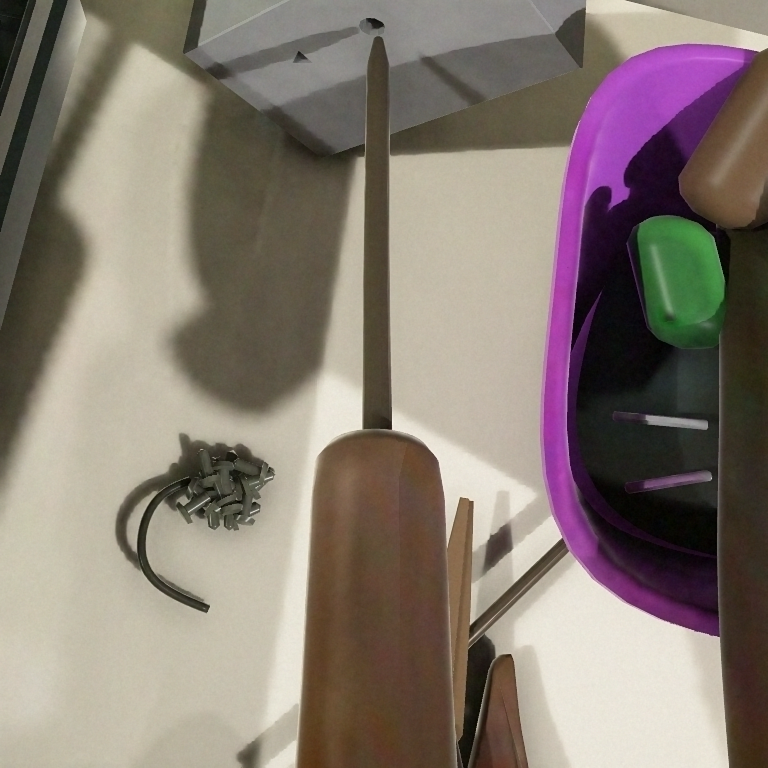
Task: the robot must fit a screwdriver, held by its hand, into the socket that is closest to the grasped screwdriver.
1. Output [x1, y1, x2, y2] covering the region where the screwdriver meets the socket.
[310, 0, 490, 180]
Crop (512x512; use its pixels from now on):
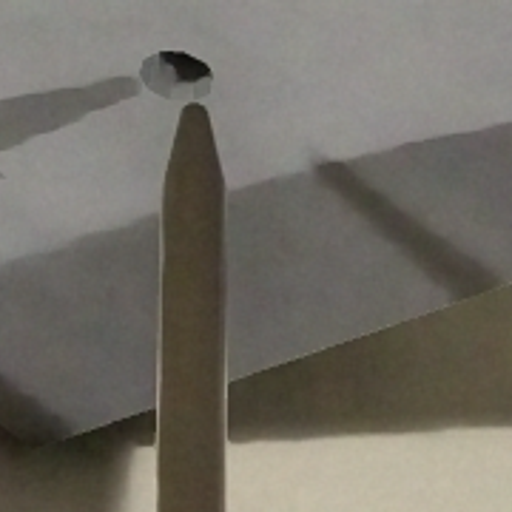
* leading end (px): (194, 114)
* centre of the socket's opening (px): (177, 76)
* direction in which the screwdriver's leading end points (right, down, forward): [0.00, -0.88, 0.48]
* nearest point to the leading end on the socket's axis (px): (169, 135)
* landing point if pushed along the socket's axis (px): (202, 55)
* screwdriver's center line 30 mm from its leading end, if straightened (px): (151, 423)
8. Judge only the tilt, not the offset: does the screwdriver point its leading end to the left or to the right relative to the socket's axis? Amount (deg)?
left, 5 deg
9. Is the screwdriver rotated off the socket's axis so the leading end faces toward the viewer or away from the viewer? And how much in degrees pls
away, 11 deg
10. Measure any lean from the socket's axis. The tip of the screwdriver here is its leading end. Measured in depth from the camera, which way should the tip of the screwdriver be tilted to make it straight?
Toward the camera
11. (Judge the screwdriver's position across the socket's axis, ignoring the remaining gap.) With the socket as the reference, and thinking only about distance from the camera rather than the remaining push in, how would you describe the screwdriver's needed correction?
Further from the camera
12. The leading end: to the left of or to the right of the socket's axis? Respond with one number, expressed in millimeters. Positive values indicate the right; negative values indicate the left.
+1.9
